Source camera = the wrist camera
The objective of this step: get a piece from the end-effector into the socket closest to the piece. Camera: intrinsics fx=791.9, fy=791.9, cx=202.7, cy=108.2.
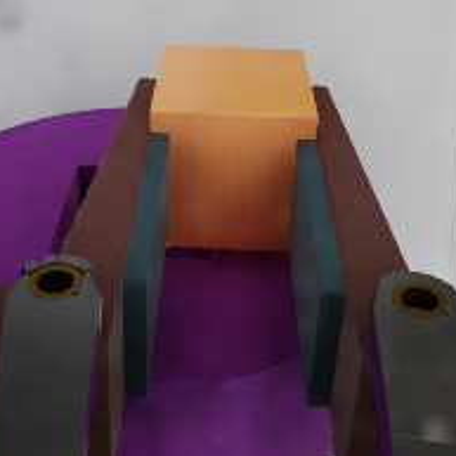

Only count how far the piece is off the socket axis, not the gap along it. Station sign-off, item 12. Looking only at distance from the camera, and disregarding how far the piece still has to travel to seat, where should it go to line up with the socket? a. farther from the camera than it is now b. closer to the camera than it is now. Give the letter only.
a

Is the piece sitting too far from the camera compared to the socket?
No

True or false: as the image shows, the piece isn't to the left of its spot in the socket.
True

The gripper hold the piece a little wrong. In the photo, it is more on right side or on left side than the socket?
Right side

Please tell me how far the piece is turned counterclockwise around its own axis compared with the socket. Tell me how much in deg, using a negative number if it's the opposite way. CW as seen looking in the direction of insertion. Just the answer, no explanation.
-1

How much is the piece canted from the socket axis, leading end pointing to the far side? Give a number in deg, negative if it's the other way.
1

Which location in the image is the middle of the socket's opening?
(139, 208)

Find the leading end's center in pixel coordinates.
(227, 204)

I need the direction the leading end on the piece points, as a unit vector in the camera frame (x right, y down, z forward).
[-0.03, 0.90, 0.44]

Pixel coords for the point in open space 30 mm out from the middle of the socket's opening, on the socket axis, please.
(139, 67)

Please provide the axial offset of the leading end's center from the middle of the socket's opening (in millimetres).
2.1 mm

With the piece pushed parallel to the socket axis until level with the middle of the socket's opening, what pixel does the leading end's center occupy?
(226, 213)
